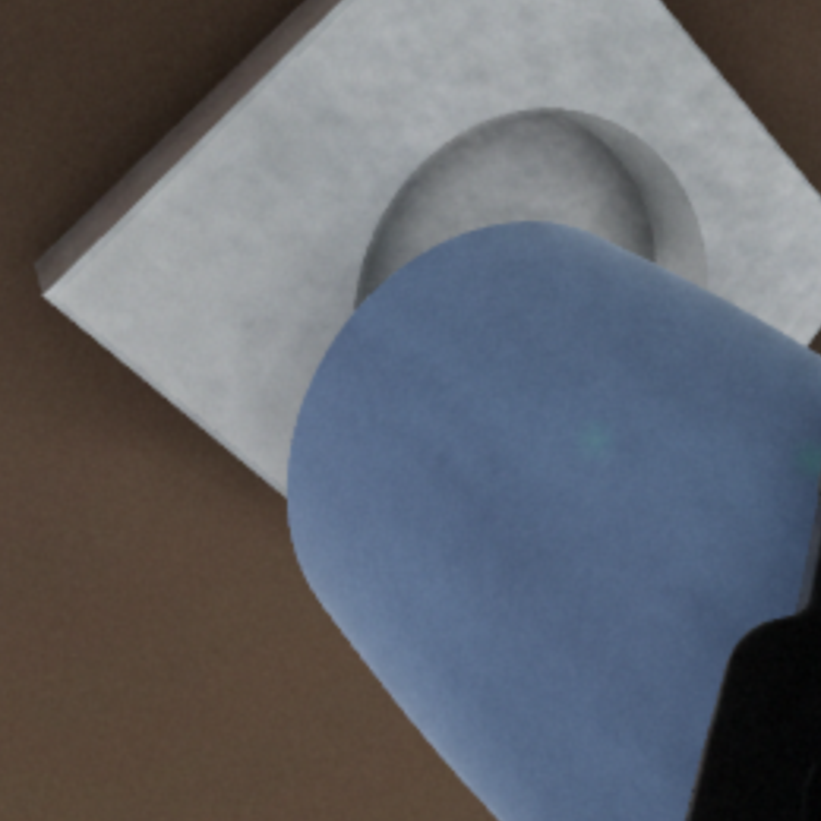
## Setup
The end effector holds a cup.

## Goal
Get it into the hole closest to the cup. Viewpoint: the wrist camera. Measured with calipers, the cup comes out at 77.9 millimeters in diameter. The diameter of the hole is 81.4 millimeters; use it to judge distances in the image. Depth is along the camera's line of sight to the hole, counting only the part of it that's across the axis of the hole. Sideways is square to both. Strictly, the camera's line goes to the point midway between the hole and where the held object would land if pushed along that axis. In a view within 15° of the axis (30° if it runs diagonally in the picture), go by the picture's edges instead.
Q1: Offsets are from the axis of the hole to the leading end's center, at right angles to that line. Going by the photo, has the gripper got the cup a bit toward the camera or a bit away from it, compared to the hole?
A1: A bit toward the camera, 10.8 mm.
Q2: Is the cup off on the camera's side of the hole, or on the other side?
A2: the camera's side
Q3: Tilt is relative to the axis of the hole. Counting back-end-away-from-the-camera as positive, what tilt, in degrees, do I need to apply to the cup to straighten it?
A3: -5 degrees
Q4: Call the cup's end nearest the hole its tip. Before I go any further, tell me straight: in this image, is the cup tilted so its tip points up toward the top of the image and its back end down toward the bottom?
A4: Yes
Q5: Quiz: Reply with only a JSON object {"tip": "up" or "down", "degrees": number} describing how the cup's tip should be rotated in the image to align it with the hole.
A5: {"tip": "down", "degrees": 2}
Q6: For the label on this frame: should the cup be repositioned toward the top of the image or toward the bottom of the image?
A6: Top
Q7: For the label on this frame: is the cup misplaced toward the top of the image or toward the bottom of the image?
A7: Bottom
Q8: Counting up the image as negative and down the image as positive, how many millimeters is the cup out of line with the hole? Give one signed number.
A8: +25.3 mm
